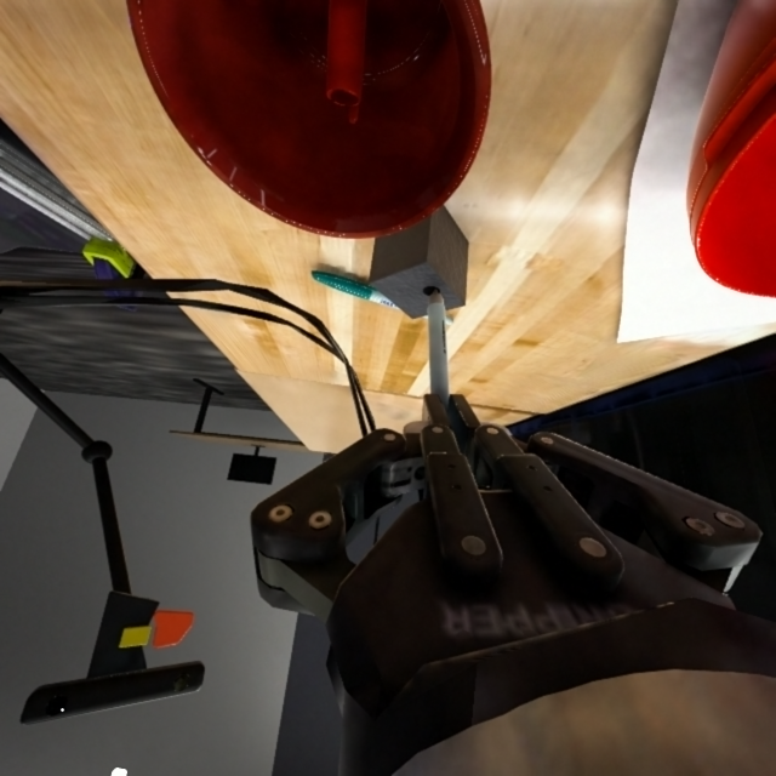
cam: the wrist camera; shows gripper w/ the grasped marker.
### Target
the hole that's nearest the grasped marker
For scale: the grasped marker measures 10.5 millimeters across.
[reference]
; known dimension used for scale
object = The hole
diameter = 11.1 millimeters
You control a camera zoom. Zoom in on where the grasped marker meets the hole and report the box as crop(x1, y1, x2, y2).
crop(390, 230, 520, 360)
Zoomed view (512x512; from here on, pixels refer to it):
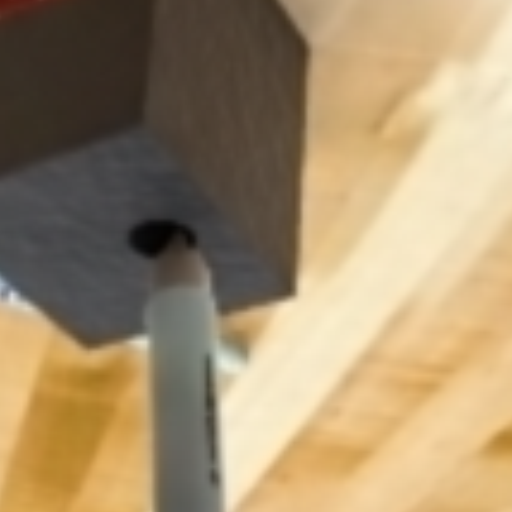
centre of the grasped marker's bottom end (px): (177, 232)
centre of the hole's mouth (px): (161, 239)
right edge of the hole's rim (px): (196, 241)
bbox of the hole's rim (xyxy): [126, 219, 196, 259]
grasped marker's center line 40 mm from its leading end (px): (186, 448)
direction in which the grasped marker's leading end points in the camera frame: [0.03, -0.91, 0.42]
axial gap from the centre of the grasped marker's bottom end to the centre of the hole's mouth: 0.1 cm
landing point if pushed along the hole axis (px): (178, 224)

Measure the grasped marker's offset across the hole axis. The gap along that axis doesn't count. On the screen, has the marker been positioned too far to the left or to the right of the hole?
It has been positioned too far to the right.

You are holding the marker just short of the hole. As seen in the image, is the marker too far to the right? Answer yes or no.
Yes

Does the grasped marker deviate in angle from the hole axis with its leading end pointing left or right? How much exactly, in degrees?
left, 5°

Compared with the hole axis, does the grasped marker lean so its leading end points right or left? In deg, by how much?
left, 5°

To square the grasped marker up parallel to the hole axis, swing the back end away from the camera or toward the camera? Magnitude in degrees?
away, 8°

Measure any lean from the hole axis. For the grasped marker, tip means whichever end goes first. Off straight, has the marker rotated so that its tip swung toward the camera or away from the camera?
Away from the camera

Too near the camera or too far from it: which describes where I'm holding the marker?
Too near the camera.

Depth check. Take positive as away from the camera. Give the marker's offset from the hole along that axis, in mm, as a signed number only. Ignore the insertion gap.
-4
